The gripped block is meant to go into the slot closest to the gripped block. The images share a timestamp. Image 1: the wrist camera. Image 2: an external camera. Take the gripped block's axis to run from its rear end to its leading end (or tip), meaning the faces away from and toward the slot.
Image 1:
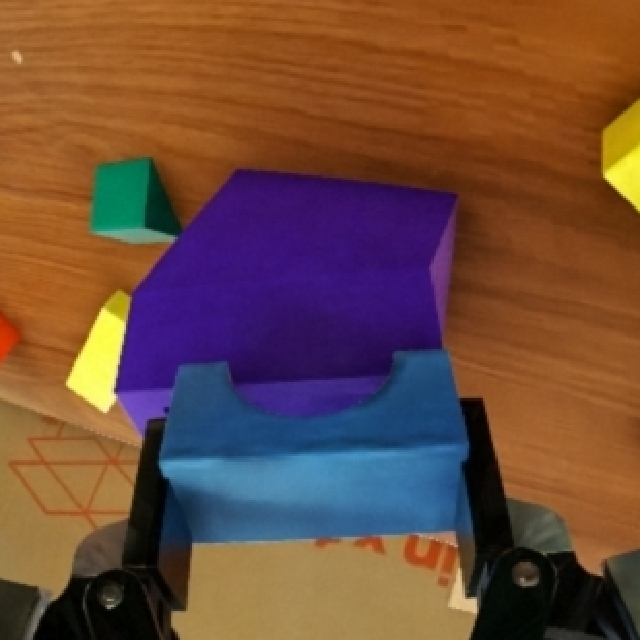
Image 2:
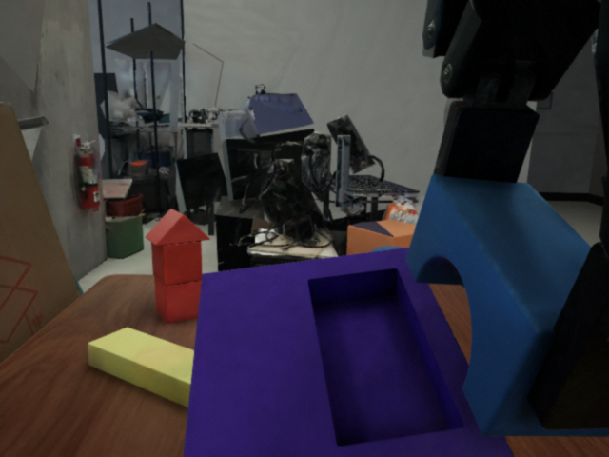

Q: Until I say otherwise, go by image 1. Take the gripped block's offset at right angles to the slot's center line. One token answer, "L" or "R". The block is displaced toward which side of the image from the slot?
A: R
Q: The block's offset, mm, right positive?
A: 8.4 mm
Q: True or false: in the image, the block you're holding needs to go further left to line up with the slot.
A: True
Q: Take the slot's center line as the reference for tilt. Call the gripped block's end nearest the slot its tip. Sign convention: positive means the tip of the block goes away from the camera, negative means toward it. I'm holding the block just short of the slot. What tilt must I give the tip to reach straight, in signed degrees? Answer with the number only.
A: -13
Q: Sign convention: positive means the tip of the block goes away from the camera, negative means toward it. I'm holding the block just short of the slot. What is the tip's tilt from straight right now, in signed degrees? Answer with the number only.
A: 13
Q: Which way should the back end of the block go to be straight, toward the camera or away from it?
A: Away from the camera, by 13°.
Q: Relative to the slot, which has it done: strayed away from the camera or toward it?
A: toward
